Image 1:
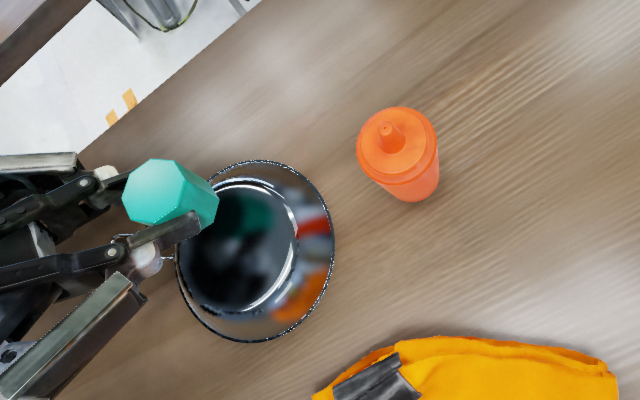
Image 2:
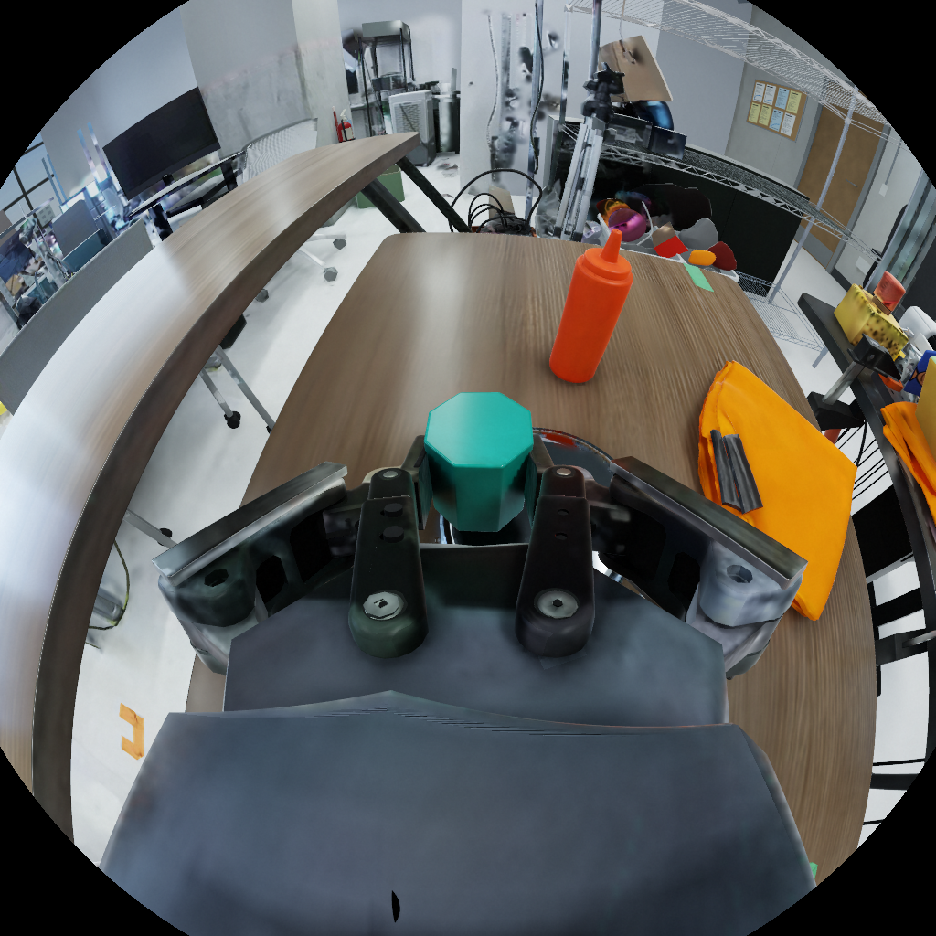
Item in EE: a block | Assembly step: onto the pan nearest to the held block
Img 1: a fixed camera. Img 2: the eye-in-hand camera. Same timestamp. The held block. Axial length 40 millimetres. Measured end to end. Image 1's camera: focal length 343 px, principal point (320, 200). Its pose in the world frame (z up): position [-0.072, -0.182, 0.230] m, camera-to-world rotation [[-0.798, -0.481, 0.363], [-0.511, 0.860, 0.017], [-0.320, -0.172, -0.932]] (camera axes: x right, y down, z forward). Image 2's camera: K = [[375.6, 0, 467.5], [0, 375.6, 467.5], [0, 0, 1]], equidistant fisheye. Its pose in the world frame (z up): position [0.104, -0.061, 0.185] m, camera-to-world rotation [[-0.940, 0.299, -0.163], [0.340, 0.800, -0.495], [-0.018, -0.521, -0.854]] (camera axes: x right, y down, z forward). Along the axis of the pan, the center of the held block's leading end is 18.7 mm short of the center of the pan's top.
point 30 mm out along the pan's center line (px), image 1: (202, 243)
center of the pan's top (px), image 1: (230, 246)
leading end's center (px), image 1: (191, 207)
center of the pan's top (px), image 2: (545, 511)
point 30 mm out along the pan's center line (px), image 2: (557, 479)

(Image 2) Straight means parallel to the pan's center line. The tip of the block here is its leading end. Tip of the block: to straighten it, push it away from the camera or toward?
Away

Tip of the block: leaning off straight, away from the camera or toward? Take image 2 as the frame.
Toward
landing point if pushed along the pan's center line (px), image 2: (479, 512)
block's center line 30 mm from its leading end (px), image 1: (163, 194)
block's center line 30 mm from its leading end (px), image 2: (479, 444)

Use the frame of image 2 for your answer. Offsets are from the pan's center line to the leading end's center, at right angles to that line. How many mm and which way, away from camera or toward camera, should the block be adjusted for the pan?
8 mm away from the camera.

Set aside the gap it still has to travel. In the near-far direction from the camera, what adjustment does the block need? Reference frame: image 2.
Move it farther from the camera.
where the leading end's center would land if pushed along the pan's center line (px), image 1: (209, 211)

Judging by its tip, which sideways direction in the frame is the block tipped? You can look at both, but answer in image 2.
Right
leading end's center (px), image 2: (479, 493)

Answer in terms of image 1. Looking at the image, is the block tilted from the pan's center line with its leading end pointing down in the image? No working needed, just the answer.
yes

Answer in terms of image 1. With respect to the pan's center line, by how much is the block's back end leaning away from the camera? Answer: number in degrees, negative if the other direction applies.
-6.0

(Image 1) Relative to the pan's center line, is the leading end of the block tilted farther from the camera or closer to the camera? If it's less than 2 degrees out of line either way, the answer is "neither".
farther
